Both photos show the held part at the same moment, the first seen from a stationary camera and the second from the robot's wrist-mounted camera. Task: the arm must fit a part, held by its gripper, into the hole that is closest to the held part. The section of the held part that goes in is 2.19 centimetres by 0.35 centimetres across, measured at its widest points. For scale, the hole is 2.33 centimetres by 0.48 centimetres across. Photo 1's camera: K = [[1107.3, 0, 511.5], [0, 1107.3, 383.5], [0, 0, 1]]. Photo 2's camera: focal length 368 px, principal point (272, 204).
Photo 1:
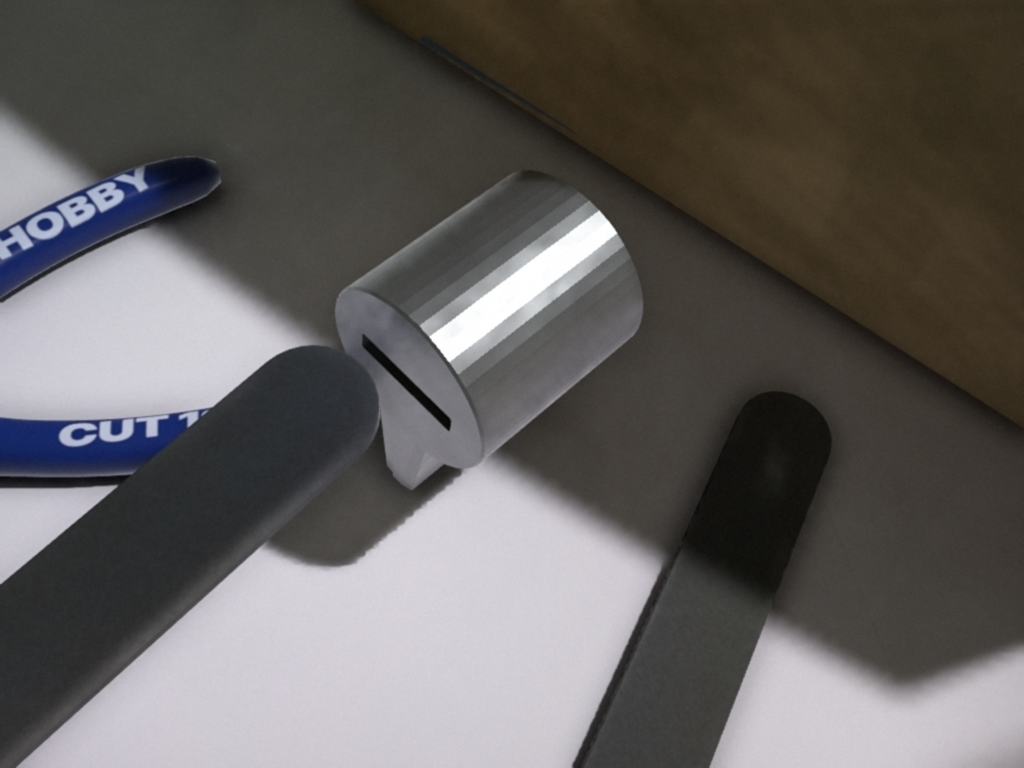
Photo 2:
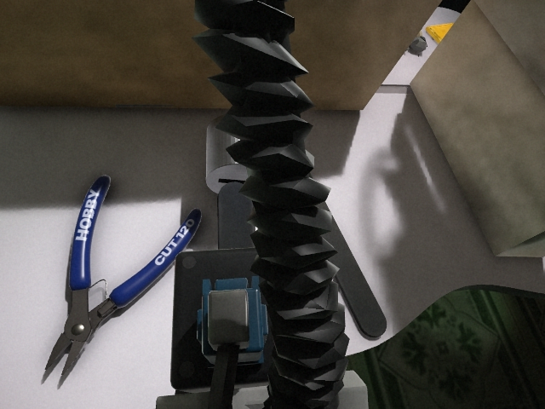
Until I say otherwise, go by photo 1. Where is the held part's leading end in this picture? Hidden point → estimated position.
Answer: (361, 366)

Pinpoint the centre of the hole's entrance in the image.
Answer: (405, 382)

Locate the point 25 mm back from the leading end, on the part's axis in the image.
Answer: (245, 467)

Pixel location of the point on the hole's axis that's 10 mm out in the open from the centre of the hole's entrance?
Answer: (362, 414)

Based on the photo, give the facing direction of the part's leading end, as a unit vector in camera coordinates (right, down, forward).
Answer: [0.70, -0.65, 0.31]

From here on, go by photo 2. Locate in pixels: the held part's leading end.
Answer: (235, 182)

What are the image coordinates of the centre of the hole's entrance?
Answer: (236, 181)

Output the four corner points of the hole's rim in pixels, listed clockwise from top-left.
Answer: (218, 178), (254, 181), (252, 185), (217, 182)

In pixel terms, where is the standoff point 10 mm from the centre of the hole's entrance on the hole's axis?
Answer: (236, 195)

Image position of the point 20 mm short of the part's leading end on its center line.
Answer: (236, 213)

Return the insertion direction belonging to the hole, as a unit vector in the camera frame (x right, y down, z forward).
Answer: [-0.08, -0.87, 0.49]

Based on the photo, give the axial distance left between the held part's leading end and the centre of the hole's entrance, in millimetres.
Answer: 8

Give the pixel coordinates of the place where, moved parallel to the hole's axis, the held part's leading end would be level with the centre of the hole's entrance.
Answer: (234, 172)

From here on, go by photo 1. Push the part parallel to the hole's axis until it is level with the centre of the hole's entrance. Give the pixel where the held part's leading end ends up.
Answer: (398, 340)

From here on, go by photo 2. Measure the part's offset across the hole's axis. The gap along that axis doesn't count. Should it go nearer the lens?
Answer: No

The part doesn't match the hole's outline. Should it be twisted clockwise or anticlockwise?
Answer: anticlockwise

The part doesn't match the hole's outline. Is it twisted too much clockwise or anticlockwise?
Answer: clockwise

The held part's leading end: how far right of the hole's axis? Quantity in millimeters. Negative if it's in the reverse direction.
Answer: -1

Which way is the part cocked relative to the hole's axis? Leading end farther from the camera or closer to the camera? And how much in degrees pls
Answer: 8° closer

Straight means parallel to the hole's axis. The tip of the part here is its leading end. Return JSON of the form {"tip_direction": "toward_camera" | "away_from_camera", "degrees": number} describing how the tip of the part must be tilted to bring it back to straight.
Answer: {"tip_direction": "away_from_camera", "degrees": 8}

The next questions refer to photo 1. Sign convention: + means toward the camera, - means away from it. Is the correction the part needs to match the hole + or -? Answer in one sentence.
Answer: The correction is -.

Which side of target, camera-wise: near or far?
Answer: Near.

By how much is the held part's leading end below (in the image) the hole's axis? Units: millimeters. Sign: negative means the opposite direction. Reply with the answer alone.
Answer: -7
